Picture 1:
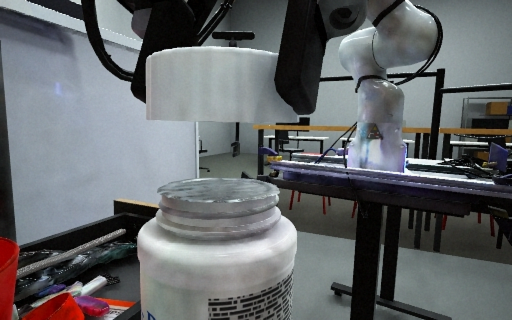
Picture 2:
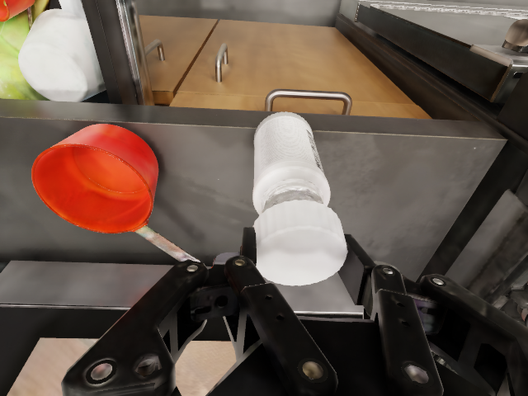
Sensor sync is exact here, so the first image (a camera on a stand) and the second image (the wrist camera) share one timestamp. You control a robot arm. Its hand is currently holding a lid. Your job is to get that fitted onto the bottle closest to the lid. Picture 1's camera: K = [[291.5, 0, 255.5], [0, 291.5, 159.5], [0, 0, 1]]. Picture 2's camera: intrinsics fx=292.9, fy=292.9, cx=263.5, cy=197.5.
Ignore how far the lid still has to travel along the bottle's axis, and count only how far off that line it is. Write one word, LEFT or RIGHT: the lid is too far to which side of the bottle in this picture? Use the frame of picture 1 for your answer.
RIGHT
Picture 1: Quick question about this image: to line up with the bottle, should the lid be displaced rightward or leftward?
It should be displaced leftward.
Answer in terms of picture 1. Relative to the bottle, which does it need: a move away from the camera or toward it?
toward
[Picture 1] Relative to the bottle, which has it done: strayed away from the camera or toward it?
away
